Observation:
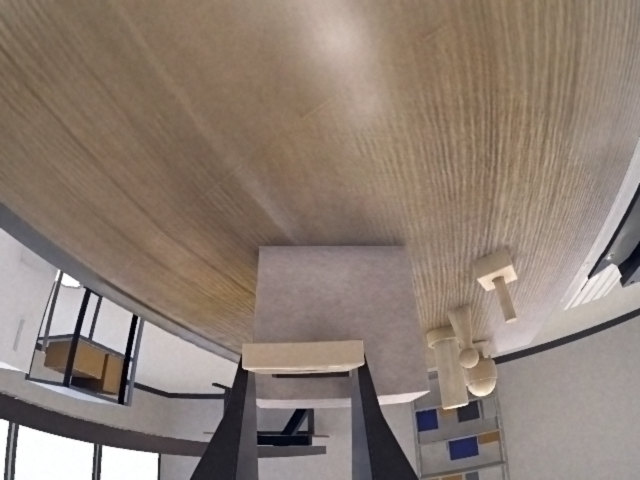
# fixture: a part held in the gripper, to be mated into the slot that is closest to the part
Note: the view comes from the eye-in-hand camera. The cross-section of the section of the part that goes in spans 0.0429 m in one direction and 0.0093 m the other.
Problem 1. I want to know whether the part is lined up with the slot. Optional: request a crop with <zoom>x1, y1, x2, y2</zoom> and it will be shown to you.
<zoom>180, 260, 370, 450</zoom>
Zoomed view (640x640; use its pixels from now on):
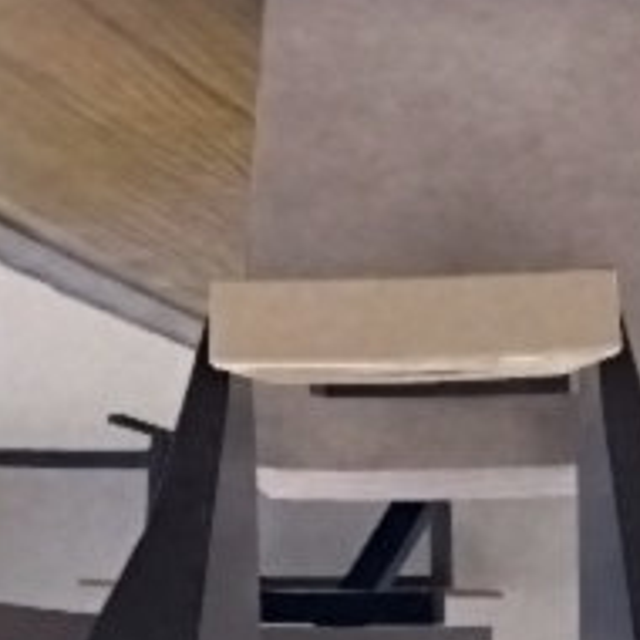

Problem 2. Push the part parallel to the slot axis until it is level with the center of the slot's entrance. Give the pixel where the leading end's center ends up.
(416, 371)

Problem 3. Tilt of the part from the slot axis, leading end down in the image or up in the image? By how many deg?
up, 10°

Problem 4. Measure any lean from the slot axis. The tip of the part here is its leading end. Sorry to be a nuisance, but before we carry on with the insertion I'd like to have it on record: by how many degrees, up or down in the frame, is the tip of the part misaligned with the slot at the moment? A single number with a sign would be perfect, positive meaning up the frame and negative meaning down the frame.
+10°

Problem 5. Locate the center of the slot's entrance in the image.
(451, 365)

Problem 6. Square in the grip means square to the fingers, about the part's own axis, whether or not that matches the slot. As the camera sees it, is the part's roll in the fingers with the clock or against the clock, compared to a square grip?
against the clock

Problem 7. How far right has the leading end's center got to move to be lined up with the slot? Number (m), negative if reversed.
0.0053

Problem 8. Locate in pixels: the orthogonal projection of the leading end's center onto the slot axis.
(454, 344)

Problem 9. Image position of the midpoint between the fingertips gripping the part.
(421, 318)

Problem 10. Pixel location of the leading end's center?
(416, 349)

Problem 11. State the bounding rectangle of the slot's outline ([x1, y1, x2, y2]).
[309, 331, 595, 396]

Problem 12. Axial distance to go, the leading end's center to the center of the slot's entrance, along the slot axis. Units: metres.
Unclear when looking along the axis: probably 0.0020 to 0.0200 m. A look from the side would help.

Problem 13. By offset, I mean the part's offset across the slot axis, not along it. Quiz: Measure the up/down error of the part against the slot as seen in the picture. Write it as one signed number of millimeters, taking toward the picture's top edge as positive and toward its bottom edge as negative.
-1.0 mm

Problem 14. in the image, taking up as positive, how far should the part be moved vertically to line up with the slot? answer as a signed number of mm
+1.0 mm

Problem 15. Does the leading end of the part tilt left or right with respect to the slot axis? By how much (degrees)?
0°

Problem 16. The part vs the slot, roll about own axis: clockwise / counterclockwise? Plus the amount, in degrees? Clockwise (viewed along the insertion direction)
counterclockwise, 1°

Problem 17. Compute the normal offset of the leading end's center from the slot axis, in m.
0.0054 m
